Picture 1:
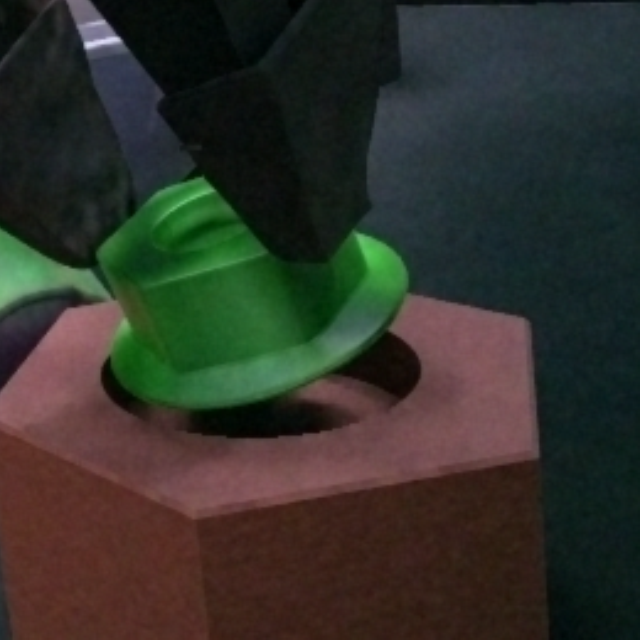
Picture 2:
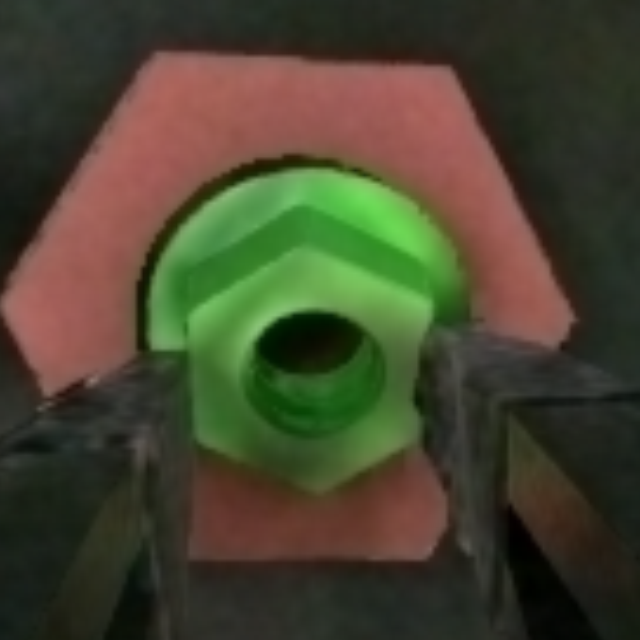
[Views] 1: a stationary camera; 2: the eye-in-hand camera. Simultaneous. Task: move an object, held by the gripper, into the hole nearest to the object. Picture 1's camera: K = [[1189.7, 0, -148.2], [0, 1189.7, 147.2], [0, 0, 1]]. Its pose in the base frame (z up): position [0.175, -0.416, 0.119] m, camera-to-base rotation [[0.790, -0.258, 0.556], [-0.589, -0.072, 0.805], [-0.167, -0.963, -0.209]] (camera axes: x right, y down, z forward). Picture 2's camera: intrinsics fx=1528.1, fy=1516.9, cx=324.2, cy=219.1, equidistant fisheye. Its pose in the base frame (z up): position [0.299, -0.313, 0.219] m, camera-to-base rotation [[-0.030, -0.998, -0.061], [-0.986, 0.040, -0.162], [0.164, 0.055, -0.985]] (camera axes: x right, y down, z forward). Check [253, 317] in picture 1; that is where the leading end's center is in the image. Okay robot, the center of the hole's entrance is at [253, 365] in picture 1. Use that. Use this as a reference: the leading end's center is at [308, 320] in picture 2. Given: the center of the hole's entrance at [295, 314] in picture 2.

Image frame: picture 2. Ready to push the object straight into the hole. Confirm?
Not yet. Swing the object's back end 7.0° right and 16.1° toward the top of the picture, pivoting on its leading end. Then guide it straight in.
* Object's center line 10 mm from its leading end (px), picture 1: [219, 242]
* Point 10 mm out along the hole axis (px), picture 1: [245, 282]
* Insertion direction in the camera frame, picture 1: [0.17, 0.96, 0.21]
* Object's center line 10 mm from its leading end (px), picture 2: [311, 360]
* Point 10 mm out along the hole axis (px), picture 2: [310, 326]
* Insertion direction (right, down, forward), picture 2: [-0.16, -0.05, 0.98]
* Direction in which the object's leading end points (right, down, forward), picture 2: [-0.04, -0.33, 0.94]
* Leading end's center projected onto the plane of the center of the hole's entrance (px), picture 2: [300, 313]
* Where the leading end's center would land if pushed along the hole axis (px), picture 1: [258, 366]

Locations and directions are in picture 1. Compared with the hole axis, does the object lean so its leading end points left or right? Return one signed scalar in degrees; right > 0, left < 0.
15.6

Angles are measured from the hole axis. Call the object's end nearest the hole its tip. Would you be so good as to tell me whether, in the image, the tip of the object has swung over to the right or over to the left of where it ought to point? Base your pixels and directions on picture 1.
It has swung 15.6° over to the right.

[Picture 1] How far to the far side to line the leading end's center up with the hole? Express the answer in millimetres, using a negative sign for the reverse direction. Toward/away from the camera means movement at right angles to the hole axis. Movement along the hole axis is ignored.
0.2
